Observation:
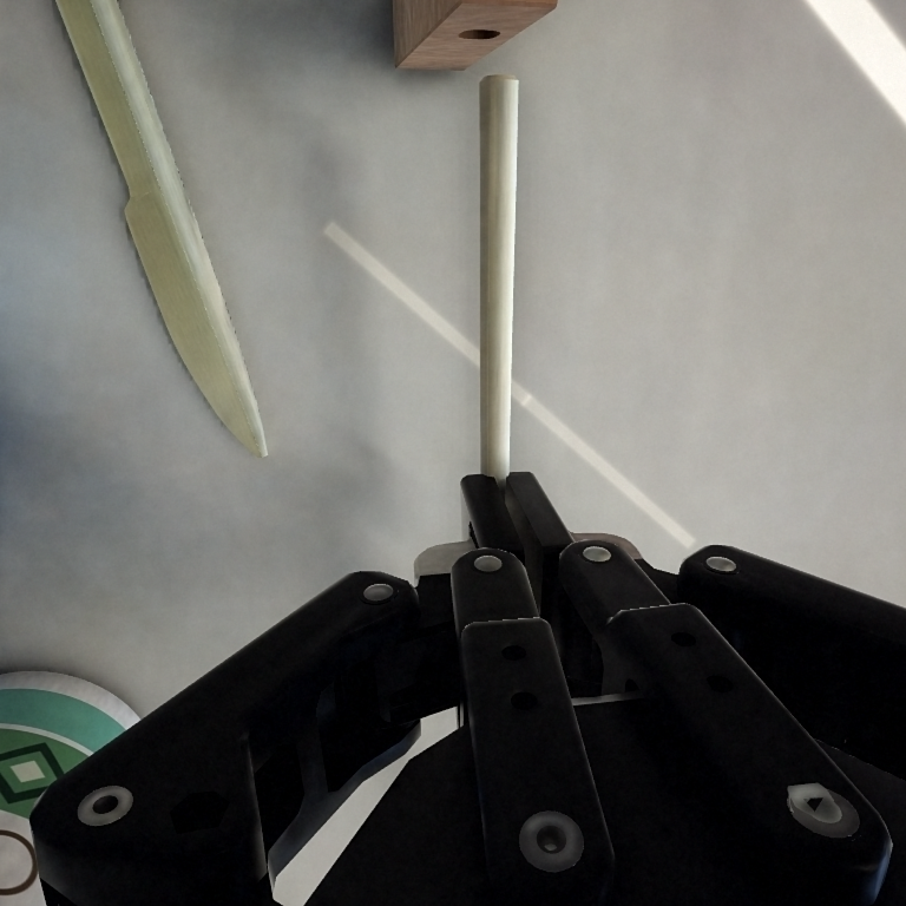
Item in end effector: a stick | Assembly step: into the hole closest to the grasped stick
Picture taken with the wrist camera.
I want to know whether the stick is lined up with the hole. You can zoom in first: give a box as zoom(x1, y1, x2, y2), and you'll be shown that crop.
zoom(360, 0, 600, 240)
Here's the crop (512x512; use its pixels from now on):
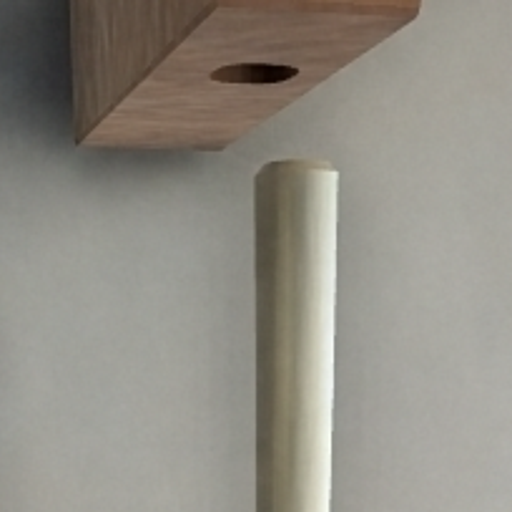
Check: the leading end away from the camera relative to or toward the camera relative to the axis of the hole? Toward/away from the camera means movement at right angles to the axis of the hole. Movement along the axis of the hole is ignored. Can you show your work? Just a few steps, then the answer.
Leading end at (295, 163), hole at (253, 74)
Gap along the axis ≈ 7.5 mm
Pushed straight in, it lands at (295, 62)
Its miss has a component of 10.5 px toward the camera
Scale that way ≈ 2.79 px/mm
Offset = 10.5 / 2.79 = 3.8 mm
So: toward
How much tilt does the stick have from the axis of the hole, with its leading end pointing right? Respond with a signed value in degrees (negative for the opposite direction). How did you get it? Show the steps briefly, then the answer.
Leading end at (295, 163)
20 mm back along its center line: (295, 415)
If it were straight, that would be at (295, 415)
The difference has a component of 0.2 px right
At about 11.39 px/mm, that's 0.2 / 11.39 = 0.0 mm
Its tail end leans asin(0.0 / 20) = 0° that way
So: 0
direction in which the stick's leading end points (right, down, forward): [-0.02, -0.94, -0.35]
